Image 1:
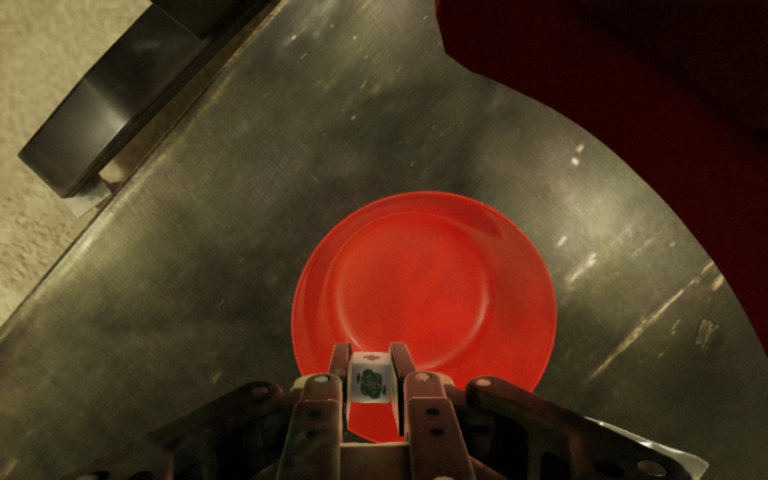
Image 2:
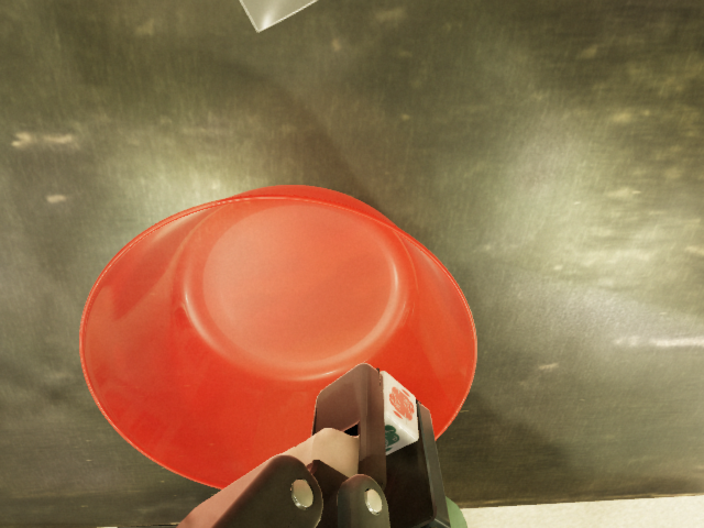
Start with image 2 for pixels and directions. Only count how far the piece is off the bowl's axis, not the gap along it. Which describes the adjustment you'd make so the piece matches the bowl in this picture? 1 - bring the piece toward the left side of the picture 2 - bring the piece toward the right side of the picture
1
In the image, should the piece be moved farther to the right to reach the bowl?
No
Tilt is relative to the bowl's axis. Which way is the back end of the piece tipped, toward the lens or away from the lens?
Away from the lens
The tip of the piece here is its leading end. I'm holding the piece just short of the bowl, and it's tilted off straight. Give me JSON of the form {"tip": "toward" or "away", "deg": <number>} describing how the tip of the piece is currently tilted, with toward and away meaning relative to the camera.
{"tip": "toward", "deg": 4}
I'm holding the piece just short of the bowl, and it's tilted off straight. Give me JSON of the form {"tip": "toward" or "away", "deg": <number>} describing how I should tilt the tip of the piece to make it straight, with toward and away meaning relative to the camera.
{"tip": "away", "deg": 4}
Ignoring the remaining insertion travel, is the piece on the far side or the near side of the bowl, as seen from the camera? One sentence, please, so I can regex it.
It is on the far side.
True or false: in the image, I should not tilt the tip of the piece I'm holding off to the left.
False
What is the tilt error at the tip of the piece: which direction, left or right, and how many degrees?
Right, 4°
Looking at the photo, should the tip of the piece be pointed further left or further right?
It should be pointed further left.
